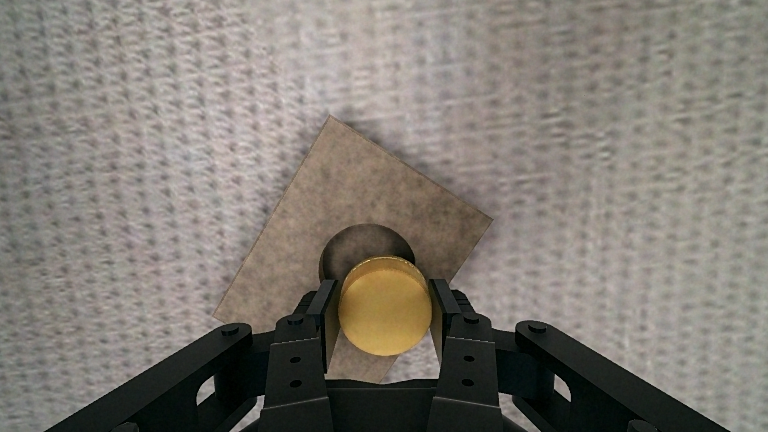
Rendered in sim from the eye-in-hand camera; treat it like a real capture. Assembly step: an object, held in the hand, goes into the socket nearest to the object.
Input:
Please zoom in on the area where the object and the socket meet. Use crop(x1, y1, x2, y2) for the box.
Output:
crop(280, 170, 520, 410)
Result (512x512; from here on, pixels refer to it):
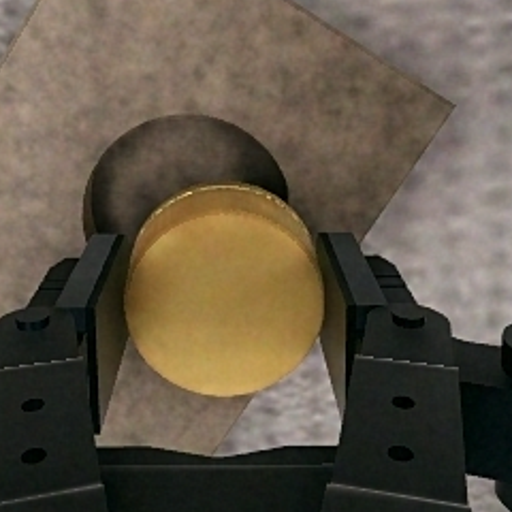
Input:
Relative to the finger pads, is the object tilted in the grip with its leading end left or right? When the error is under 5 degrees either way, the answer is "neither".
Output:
neither
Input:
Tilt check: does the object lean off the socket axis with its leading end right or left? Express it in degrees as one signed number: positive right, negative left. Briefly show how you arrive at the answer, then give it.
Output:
Leading end at (223, 269)
10 mm back along its center line: (224, 289)
If it were straight, that would be at (223, 289)
The difference has a component of 0.4 px right
At about 4.95 px/mm, that's 0.4 / 4.95 = 0.1 mm
Its back end leans asin(0.1 / 10) = 1° that way, so its leading end points left
Answer: -1
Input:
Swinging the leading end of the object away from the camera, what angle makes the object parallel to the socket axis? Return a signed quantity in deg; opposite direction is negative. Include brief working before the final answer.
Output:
Leading end at (223, 269)
10 mm back along its center line: (224, 289)
If it were straight, that would be at (223, 289)
The difference has a component of 0.5 px away from the camera
At about 4.65 px/mm, that's 0.5 / 4.65 = 0.1 mm
Its back end leans asin(0.1 / 10) = 1° that way, so its leading end points towards the camera
Answer: 1
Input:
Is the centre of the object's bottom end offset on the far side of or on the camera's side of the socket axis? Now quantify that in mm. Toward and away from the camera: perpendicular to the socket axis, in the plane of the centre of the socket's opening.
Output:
10.5 mm to the far side
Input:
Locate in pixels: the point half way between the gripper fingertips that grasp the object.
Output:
(222, 288)
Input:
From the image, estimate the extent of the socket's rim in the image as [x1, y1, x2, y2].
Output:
[82, 113, 292, 315]
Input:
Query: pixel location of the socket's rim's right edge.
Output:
(292, 221)
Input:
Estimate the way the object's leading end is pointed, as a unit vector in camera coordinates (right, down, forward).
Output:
[-0.01, -0.19, 0.98]
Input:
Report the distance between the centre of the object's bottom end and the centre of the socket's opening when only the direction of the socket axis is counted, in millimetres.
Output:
2.8
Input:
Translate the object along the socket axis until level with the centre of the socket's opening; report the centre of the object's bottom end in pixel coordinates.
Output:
(223, 264)
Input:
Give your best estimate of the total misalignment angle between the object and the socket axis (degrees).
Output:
1
